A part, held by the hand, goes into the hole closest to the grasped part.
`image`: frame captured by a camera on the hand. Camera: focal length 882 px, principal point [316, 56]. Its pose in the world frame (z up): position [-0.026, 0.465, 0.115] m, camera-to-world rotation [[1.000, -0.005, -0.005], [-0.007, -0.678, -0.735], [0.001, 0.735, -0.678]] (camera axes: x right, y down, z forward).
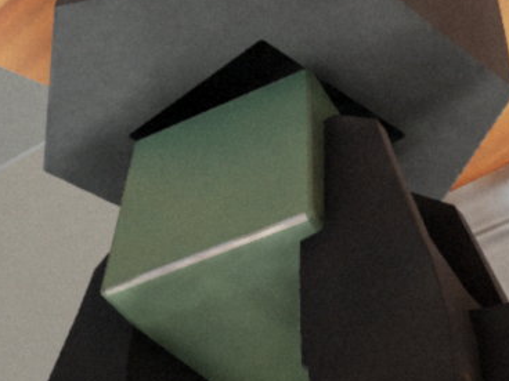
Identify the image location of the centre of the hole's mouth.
[267, 135]

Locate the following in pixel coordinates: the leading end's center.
[269, 169]

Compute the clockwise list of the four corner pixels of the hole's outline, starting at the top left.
[127, 136], [261, 38], [407, 135], [271, 212]

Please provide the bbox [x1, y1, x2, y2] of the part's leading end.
[133, 64, 397, 258]

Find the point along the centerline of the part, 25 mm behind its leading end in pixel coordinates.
[264, 303]

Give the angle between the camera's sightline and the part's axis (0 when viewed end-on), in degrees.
43.1°

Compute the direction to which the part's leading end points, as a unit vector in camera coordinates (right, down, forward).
[-0.02, -0.58, 0.81]

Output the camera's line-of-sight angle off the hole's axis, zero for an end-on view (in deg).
52.5°

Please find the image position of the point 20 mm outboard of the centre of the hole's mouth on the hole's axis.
[261, 251]

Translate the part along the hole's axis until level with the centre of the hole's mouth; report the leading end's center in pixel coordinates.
[270, 145]

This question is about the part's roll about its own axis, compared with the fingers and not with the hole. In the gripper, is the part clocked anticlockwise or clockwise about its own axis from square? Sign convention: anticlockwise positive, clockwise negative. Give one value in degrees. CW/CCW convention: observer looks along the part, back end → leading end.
-8.4

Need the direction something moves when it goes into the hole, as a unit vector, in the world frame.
[0.00, 0.00, -1.00]

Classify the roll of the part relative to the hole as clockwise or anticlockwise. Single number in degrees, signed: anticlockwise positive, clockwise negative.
-17.6

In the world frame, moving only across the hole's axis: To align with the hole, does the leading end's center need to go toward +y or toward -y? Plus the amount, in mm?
+y, 2.5 mm

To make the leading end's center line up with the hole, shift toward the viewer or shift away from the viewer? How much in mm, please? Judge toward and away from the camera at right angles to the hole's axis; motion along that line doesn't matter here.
Toward, 2.5 mm

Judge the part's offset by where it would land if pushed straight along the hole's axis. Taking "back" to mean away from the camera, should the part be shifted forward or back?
forward

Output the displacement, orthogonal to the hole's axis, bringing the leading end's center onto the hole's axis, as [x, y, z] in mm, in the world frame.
[-0.4, 2.5, 0.0]

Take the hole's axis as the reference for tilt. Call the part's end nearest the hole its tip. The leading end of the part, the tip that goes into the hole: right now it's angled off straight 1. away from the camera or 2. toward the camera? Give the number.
1

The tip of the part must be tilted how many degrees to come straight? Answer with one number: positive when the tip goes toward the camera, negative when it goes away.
+11.6°

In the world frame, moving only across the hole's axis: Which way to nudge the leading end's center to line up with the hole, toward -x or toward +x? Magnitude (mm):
-x, 0.4 mm

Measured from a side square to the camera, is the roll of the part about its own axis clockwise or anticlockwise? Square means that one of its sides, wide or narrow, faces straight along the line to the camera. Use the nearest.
Anticlockwise
